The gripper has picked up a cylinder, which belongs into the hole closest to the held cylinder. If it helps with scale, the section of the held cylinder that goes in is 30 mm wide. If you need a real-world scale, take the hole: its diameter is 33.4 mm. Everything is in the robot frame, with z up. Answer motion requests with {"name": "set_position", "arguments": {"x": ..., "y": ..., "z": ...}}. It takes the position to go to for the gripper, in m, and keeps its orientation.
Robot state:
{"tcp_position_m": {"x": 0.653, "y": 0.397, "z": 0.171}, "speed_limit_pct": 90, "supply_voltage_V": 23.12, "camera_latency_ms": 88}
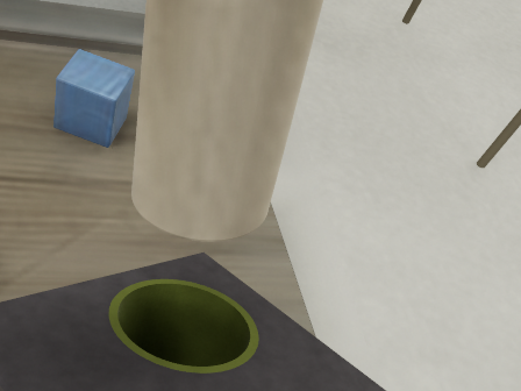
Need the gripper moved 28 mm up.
{"name": "set_position", "arguments": {"x": 0.653, "y": 0.397, "z": 0.199}}

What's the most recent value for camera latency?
88 ms
